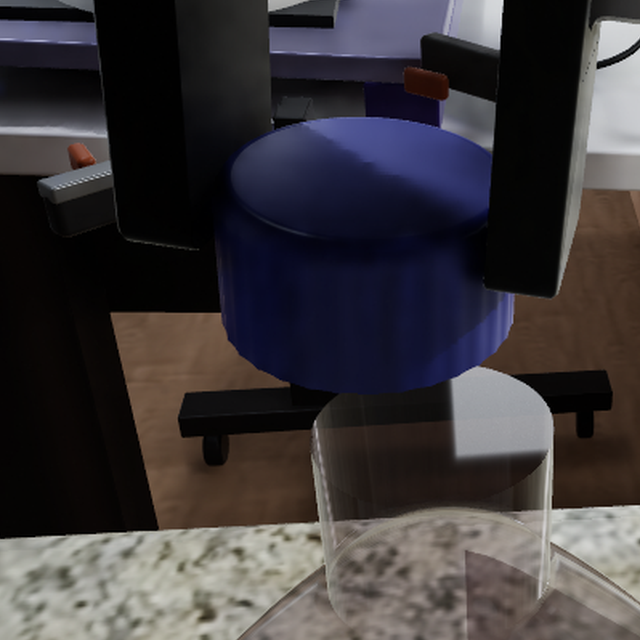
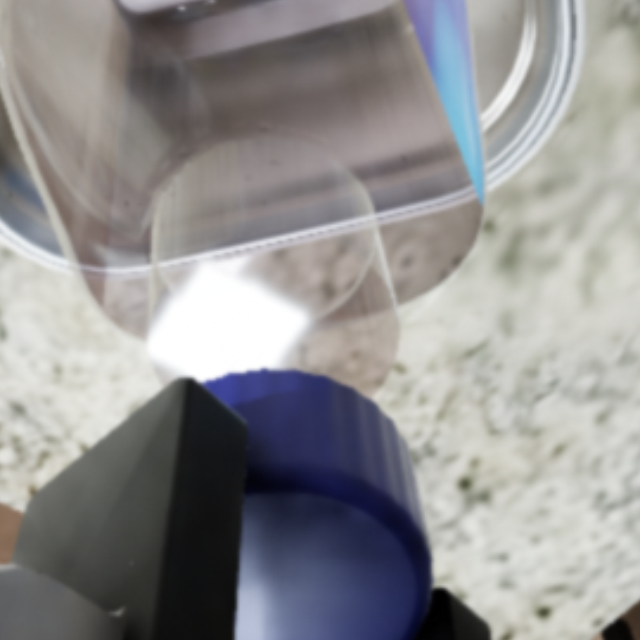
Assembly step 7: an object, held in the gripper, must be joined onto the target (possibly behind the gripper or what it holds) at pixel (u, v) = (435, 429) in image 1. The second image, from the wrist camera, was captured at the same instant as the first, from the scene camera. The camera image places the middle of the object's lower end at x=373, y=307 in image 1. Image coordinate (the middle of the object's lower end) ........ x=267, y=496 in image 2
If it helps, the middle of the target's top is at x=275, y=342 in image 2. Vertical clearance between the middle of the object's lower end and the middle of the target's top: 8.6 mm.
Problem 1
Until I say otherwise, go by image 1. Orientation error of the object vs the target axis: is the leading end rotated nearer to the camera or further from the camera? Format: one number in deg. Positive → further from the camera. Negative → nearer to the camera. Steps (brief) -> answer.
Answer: If it were straight, the object would be seen about 59° from end-on
It's seen about 55° from end-on
Its tail end leans 59 - 55 = 4° nearer to the camera, so its leading end points further from the camera
Answer: 4

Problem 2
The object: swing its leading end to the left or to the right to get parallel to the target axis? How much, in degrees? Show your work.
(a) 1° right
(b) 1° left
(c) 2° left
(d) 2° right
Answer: Leading end at x=373, y=307
10 mm back along its center line: x=371, y=230
If it were straight, that would be at x=367, y=227
The difference has a component of 4.1 px to the right
At about 9.8 px/mm, that's 4.1 / 9.8 = 0.4 mm
Its tail end leans asin(0.4 / 10) = 2° that way, so its leading end points to the left
Answer: d

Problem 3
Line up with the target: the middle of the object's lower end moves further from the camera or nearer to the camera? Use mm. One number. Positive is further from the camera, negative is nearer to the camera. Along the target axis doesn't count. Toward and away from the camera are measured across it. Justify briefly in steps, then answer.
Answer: Image 1: leading end at x=373, y=307, target at x=435, y=429
Image 2: leading end at x=267, y=496, target at x=275, y=342
Let g be the gap along the axis, d the offset away from image 1's camera, and s the offset to the right in image 1
s ≈ -5.8 mm
In image 1 it looks 14.1 mm out along the axis: 0.8 g + 0.6 d + 0.02 s = 14.1
In image 2 it looks -2.3 mm across the axis (right is positive): -0.58 d - 0.82 s = -2.3
Solving: g = 8.6 mm, d = 12.2 mm
Answer: -12.2
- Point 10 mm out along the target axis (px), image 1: x=432, y=352
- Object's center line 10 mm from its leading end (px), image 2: x=272, y=557
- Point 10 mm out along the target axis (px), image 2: x=280, y=401
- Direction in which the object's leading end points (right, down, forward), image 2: [-0.08, -0.61, 0.79]
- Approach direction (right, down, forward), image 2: [-0.08, -0.67, 0.74]
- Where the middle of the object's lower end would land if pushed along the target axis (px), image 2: x=263, y=444
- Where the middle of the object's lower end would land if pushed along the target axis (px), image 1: x=378, y=370
